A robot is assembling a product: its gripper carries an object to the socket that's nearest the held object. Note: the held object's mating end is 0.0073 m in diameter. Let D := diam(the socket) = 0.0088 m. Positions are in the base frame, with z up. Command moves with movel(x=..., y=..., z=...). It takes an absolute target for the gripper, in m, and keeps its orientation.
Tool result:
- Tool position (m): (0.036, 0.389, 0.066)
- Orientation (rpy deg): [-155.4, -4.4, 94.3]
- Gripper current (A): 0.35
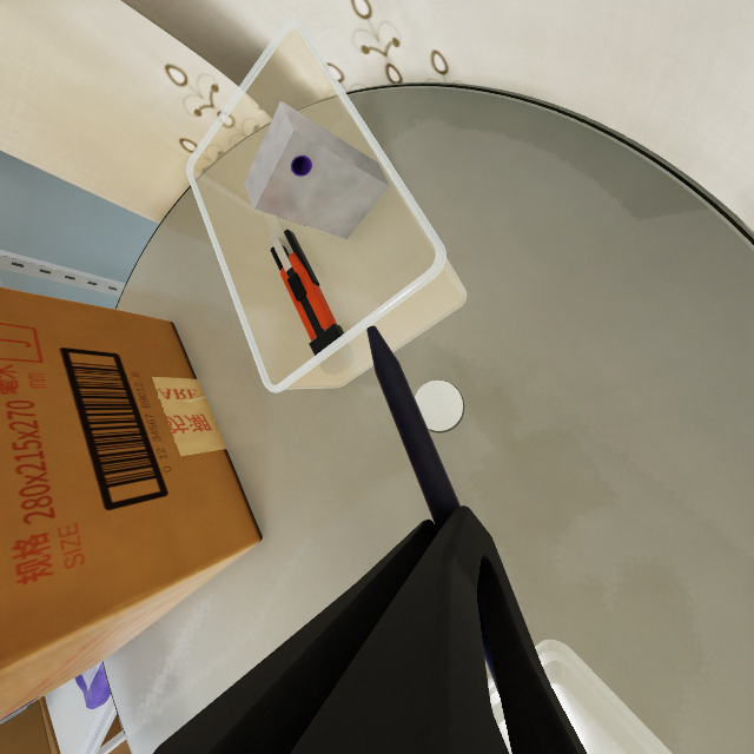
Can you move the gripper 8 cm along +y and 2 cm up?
movel(x=0.036, y=0.469, z=0.086)
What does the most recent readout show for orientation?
[-155.4, -4.4, 94.3]
